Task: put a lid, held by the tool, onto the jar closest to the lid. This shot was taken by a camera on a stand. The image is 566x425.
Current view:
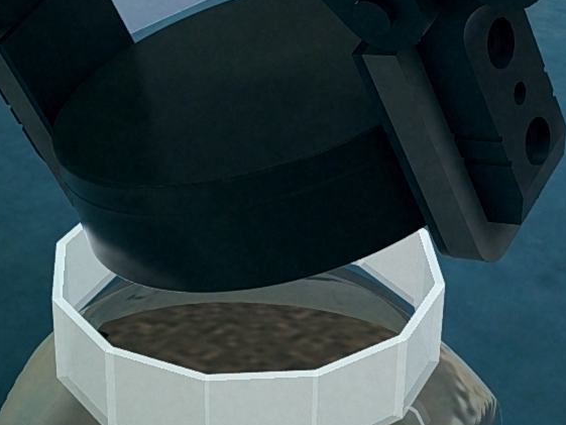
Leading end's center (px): [294, 167]
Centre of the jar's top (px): [247, 263]
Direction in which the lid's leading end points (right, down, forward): [0.27, 0.86, 0.44]
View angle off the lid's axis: 63°
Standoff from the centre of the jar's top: 11.3 mm
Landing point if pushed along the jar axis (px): [293, 232]
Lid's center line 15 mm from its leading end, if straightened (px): [296, 77]
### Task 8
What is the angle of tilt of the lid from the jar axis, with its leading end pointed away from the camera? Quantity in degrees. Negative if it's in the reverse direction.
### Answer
-1
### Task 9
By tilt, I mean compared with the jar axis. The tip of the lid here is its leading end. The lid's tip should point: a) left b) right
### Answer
a
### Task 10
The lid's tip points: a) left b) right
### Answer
b
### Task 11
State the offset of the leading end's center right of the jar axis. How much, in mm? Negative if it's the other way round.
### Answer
+6.7
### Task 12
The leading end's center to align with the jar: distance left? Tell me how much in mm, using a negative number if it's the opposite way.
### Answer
+6.7
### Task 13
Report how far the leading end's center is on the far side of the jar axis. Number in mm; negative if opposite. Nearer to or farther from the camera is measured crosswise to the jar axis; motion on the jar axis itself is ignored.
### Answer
+9.1
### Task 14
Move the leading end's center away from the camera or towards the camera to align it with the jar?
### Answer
Towards
